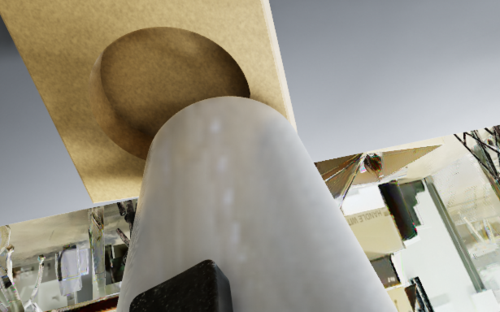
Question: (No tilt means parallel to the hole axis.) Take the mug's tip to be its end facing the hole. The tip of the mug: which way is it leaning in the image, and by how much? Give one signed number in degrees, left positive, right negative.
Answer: 8°

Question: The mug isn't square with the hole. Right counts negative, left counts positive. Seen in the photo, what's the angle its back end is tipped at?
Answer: -8°

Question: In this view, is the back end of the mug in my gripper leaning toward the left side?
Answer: No

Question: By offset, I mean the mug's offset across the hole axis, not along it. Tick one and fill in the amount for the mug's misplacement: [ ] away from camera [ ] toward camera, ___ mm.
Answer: Away from camera, 22.0 mm

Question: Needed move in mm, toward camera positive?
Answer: 22.0 mm

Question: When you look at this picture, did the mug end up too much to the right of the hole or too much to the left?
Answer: right

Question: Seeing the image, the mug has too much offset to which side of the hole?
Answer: The right

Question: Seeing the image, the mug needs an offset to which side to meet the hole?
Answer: The left

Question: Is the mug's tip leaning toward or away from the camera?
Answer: It's leaning away from the camera.

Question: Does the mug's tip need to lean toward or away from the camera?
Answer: It needs to lean toward the camera.
